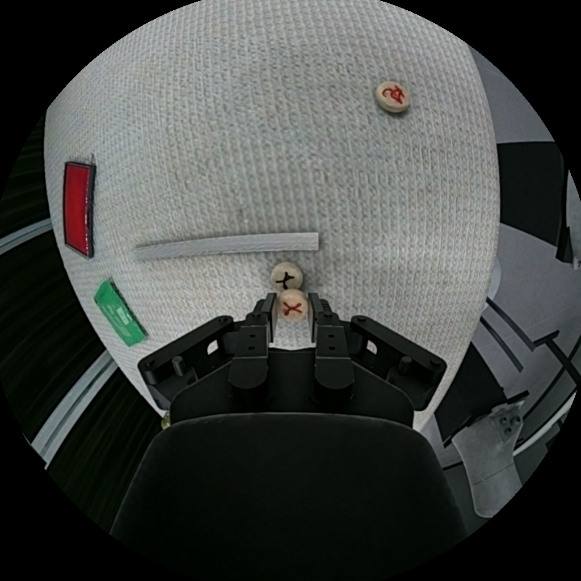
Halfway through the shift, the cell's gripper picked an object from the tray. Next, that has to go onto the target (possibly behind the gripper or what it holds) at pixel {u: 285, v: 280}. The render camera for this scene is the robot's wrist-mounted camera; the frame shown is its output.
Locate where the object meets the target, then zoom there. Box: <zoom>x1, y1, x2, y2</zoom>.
<zoom>240, 240, 340, 340</zoom>
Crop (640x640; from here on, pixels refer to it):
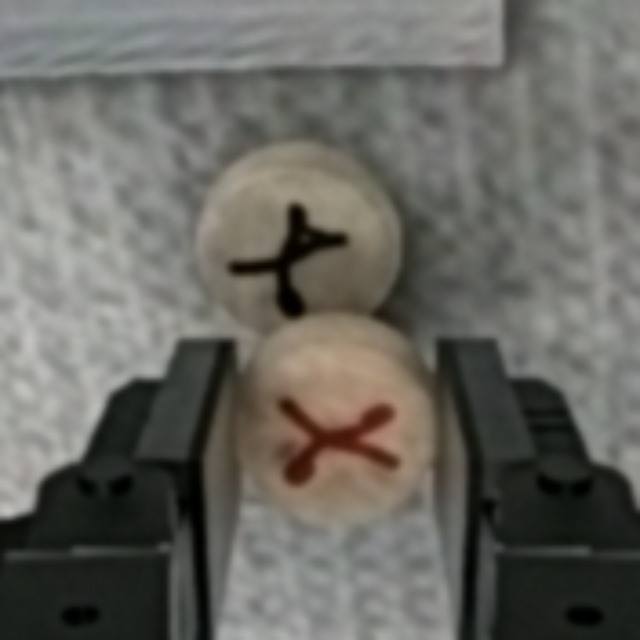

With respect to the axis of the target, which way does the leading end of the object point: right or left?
Left

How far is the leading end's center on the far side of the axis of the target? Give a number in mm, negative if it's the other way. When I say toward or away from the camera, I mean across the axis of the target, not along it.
+14

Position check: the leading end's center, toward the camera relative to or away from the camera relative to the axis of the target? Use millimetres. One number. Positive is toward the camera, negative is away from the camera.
-14

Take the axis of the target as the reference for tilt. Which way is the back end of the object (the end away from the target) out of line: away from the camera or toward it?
Toward it

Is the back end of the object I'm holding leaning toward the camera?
Yes.
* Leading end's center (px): (337, 398)
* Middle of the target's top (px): (291, 261)
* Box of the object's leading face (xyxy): [240, 308, 433, 482]
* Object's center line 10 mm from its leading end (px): (336, 436)
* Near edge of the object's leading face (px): (361, 311)
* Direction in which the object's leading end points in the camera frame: [0.01, -0.39, 0.92]
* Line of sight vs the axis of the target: 27°
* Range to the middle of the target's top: 16.2 cm
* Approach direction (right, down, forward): [0.12, -0.46, 0.88]
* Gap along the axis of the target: 5 mm
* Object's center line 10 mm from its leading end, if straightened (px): (327, 442)
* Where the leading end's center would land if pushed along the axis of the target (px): (341, 379)
